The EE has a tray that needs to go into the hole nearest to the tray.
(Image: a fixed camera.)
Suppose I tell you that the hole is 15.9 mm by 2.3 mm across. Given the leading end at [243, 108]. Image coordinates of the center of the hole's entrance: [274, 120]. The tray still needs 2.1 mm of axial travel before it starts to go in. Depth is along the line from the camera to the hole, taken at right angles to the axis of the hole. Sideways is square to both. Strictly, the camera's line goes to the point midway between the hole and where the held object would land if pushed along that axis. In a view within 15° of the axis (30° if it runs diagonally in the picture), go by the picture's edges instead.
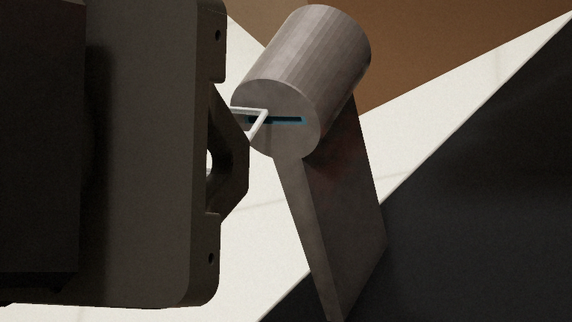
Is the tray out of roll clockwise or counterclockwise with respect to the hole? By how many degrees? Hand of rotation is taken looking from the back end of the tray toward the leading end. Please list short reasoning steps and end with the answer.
Across its leading end, its midline runs from [218, 106] to [268, 110]
Matched to the hole, that would run from [219, 108] to [268, 108]
So it's rolled about 5° clockwise
Answer: clockwise, 5 degrees
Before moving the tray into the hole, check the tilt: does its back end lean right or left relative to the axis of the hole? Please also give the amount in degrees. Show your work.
Leading end at [243, 108]
20 mm back along its center line: [213, 153]
If it were straight, that would be at [212, 151]
The difference has a component of 1.6 px right
At about 3.9 px/mm, that's 1.6 / 3.9 = 0.4 mm
Its back end leans asin(0.4 / 20) = 1° that way, so its leading end points left
Answer: right, 1 degree
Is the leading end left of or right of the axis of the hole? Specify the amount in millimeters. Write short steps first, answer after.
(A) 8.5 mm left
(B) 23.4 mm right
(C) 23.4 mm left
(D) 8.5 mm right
Leading end at [243, 108], hole at [274, 120]
Gap along the axis ≈ 2.1 mm
Pushed straight in, it lands at [246, 104]
Its miss has a component of 32.3 px left
Scale that way ≈ 3.79 px/mm
Offset = 32.3 / 3.79 = 8.5 mm
Answer: A
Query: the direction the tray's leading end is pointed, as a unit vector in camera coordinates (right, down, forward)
[0.37, -0.60, 0.71]
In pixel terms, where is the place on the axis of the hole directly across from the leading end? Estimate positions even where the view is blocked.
[271, 124]
